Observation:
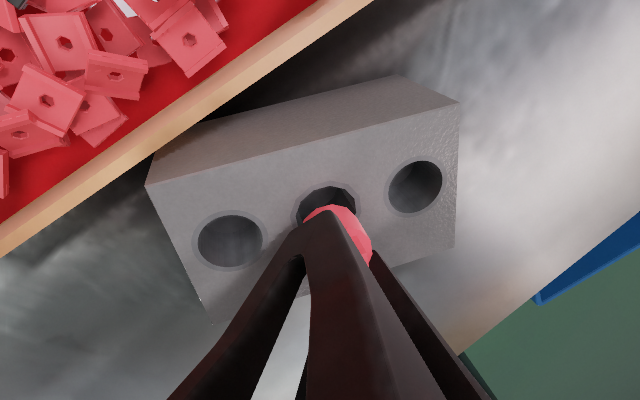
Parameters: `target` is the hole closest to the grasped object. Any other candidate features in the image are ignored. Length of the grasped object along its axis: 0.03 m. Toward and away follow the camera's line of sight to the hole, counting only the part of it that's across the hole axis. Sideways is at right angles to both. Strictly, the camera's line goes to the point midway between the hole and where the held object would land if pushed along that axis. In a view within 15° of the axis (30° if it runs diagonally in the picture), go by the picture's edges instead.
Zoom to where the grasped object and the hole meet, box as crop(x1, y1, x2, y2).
crop(260, 140, 410, 290)
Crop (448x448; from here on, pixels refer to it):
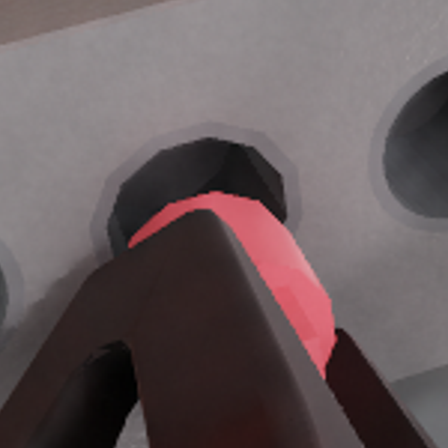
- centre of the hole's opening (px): (198, 221)
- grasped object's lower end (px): (205, 268)
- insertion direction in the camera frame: [-0.26, -0.48, 0.84]
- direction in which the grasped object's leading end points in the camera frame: [-0.21, -0.43, 0.88]
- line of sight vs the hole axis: 36°
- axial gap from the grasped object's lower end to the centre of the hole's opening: 2.0 mm
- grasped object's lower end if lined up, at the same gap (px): (204, 232)
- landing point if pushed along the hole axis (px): (199, 257)

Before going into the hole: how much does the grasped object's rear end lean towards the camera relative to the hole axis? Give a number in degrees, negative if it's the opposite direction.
5

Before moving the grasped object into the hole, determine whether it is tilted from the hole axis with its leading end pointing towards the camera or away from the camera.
away

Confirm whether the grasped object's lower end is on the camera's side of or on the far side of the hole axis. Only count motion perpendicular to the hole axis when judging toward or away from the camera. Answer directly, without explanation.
far side

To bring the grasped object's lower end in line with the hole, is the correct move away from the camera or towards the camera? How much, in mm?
towards, 3.9 mm

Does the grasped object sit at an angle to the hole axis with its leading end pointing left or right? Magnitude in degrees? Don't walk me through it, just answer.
right, 1°
